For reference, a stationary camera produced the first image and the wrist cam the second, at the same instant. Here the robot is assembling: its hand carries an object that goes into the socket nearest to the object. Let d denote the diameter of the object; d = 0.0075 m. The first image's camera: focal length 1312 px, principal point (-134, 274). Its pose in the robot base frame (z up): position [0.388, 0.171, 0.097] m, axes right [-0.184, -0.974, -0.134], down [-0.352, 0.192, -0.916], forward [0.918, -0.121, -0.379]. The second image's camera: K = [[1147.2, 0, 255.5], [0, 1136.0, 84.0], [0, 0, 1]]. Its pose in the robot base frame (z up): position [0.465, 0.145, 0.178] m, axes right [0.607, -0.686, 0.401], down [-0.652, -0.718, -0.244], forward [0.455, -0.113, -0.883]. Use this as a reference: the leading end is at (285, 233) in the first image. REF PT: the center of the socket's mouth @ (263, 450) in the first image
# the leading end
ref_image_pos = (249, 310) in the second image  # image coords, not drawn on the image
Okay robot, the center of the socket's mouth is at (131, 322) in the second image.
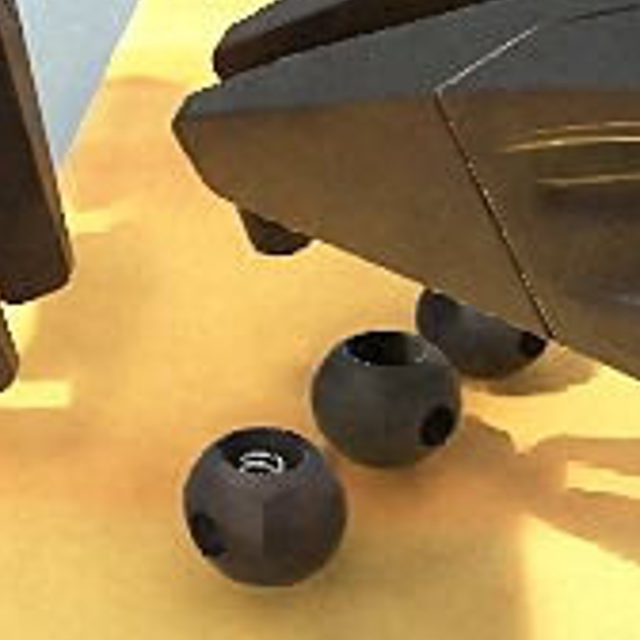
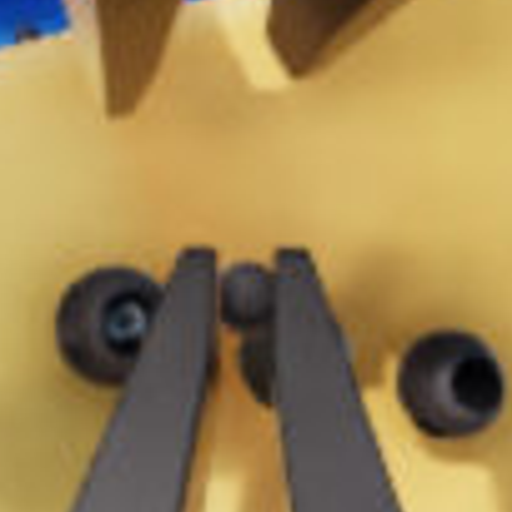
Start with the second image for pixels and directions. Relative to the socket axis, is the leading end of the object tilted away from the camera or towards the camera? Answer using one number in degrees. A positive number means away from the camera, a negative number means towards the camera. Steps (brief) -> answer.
Leading end at (249, 310)
10 mm back along its center line: (247, 295)
If it were straight, that would be at (283, 304)
The difference has a component of 29.7 px towards the camera
At about 7.61 px/mm, that's 29.7 / 7.61 = 3.9 mm
Its back end leans asin(3.9 / 10) = 23° that way, so its leading end points away from the camera
Answer: +23

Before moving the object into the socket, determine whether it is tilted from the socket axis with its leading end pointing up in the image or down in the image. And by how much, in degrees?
10 deg down

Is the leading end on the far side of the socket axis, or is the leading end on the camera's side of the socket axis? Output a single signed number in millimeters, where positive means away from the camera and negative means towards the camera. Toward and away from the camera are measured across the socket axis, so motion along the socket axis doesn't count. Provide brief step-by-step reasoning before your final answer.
The second image: leading end at (249, 310), socket at (131, 322)
The first image: leading end at (285, 233), socket at (263, 450)
Let g be the gap along the axis, d the offset away from the second image's camera, and s the offset downward in the second image
s ≈ 1.1 mm
In the second image it looks 15.0 mm out along the axis: 0.31 g + 0.95 d - 0.01 s = 15.0
In the first image it looks 23.4 mm out along the axis: 0.86 g + 0.5 d - 0.11 s = 23.4
Solving: g = 22.4 mm, d = 8.5 mm
Answer: +8.5
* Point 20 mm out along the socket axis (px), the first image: (259, 285)
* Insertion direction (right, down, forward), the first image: [0.13, 0.92, 0.38]
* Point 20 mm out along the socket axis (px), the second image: (179, 313)
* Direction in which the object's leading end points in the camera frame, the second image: [0.02, 0.36, 0.93]
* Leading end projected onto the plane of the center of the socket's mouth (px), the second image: (188, 320)
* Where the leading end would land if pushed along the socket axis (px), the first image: (288, 414)

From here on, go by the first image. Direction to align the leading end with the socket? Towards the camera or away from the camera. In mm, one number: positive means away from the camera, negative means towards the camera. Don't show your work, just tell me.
-8.1

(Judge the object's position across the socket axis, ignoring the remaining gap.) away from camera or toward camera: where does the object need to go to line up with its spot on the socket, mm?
toward camera, 8.1 mm

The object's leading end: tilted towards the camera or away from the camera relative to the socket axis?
Away

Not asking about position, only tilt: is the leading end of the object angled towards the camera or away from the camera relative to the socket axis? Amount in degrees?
21 deg away
